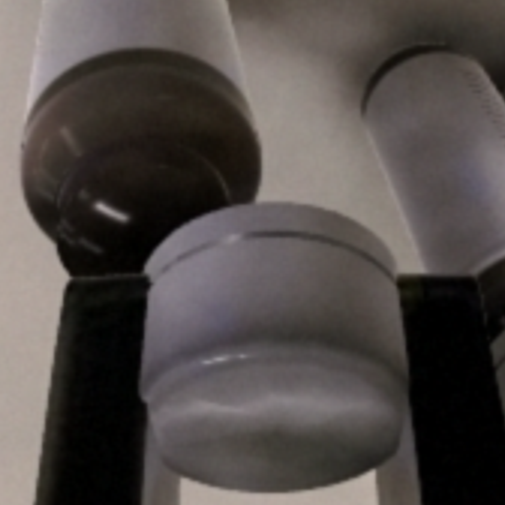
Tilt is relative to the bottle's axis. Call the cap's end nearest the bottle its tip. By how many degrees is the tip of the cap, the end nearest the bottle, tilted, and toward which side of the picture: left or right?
7° to the right
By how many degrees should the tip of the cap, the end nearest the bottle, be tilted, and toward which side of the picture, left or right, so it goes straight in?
7° to the left
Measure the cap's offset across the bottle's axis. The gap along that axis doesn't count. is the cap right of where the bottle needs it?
yes
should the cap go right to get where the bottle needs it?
no
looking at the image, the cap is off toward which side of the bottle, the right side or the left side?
the right side
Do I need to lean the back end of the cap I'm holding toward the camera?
Yes.
